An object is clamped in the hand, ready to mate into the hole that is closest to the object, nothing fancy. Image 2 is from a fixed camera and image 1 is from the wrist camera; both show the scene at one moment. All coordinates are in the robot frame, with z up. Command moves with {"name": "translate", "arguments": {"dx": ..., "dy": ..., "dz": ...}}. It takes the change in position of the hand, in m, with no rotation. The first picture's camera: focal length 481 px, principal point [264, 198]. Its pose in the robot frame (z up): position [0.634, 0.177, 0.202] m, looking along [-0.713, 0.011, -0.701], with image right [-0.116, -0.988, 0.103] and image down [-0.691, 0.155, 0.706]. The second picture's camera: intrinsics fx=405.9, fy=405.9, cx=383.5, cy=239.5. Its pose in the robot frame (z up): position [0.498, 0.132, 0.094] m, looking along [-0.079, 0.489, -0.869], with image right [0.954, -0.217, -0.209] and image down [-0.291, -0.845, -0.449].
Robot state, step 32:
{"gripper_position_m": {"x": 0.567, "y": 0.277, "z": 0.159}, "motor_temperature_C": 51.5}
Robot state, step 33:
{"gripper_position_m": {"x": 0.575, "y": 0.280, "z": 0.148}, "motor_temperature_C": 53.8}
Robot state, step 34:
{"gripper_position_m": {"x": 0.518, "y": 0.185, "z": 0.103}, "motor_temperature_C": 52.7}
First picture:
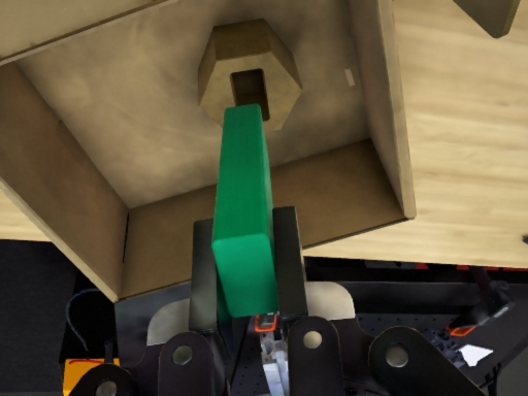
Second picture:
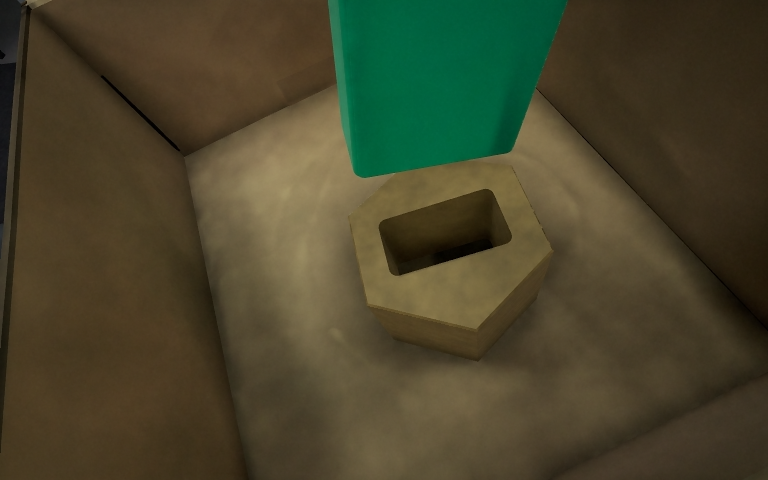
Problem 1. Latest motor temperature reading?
52.7 C

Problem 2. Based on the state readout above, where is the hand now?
{"x": 0.518, "y": 0.185, "z": 0.103}

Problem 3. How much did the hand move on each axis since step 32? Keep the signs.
{"x": -0.049, "y": -0.092, "z": -0.056}

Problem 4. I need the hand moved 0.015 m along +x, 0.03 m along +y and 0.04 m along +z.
{"name": "translate", "arguments": {"dx": 0.015, "dy": 0.030, "dz": 0.040}}
